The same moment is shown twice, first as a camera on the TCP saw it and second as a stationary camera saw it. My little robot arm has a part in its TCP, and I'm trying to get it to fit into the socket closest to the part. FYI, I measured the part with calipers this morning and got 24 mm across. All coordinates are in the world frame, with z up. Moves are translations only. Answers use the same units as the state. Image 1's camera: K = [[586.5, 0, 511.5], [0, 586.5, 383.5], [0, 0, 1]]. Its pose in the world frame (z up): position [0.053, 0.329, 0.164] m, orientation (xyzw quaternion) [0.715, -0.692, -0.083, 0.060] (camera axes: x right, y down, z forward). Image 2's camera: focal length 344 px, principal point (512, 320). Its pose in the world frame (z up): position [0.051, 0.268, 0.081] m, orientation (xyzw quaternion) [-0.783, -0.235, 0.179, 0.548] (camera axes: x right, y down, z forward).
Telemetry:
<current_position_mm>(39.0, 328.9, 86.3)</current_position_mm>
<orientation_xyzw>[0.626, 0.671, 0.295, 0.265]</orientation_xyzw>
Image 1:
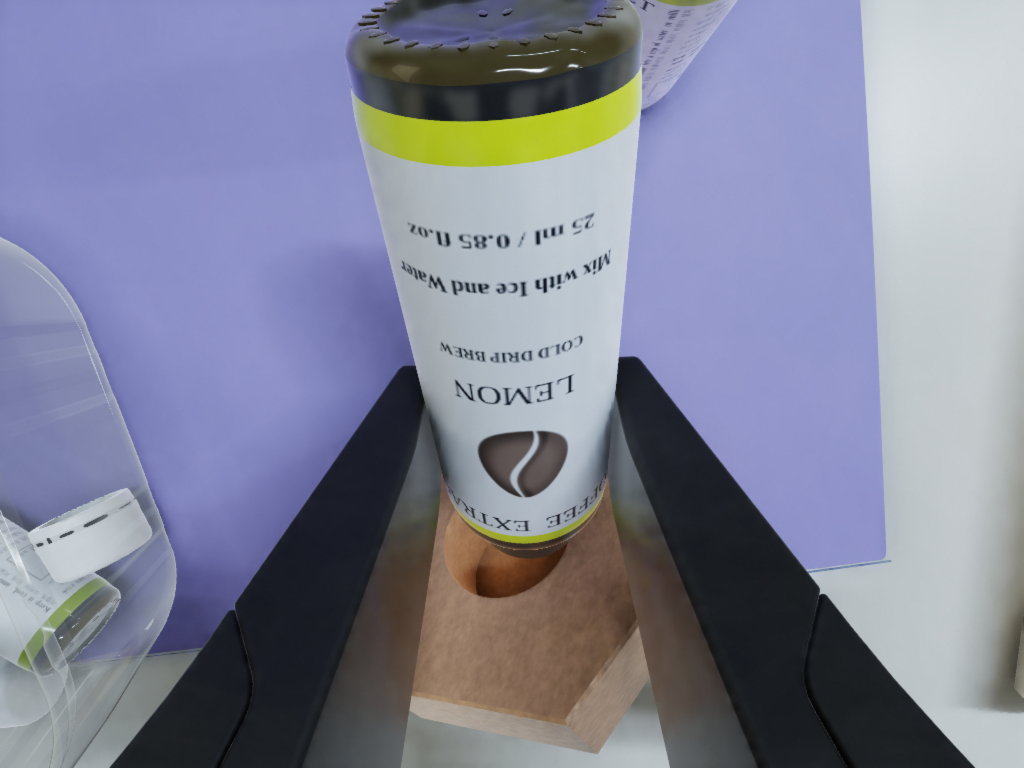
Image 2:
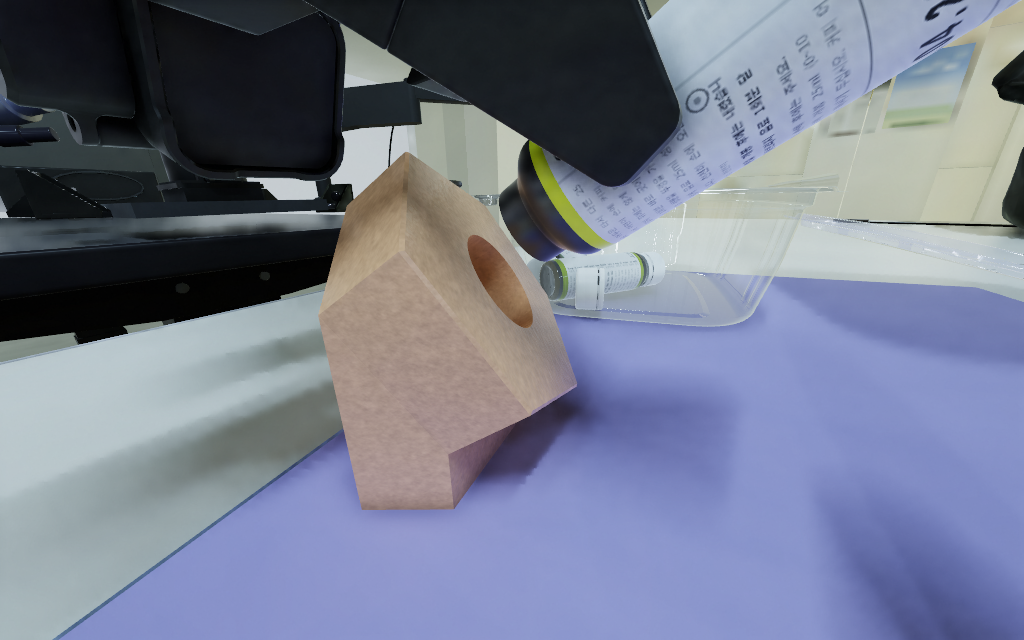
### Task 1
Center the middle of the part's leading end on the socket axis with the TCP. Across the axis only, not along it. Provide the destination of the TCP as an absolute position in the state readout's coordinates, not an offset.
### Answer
(39.5, 337.5, 80.5)
